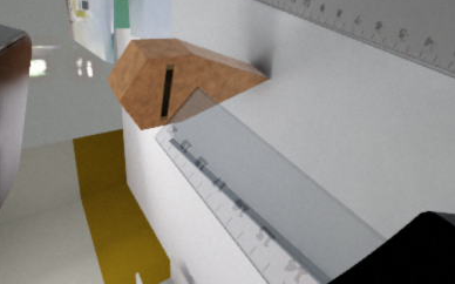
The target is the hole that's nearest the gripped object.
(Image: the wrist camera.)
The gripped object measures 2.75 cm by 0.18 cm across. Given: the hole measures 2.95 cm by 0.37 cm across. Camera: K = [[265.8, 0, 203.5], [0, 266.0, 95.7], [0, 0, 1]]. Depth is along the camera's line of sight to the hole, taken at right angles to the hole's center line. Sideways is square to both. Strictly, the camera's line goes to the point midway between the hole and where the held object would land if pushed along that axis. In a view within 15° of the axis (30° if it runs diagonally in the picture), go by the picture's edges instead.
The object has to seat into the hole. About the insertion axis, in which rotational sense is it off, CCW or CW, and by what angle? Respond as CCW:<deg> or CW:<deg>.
CW:41

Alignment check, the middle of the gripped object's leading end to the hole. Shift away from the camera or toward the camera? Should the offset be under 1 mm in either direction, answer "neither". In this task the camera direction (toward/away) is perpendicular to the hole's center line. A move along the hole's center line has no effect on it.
Away

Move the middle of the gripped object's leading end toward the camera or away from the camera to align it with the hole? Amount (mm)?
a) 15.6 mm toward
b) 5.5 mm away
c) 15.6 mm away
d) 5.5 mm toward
c

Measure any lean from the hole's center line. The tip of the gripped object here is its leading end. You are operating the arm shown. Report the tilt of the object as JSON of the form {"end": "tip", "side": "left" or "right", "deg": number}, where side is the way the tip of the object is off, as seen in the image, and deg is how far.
{"end": "tip", "side": "left", "deg": 6}

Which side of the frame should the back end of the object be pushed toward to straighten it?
Left
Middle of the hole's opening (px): [166, 94]
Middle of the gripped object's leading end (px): [176, 112]
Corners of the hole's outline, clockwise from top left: [166, 69], [173, 69], [167, 115], [160, 117]
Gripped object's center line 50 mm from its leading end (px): [267, 204]
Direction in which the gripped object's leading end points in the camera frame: [-0.58, -0.48, 0.66]
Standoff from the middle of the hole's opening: 30.0 mm
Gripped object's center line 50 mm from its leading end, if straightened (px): [253, 215]
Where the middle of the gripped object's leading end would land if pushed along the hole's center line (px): [150, 76]
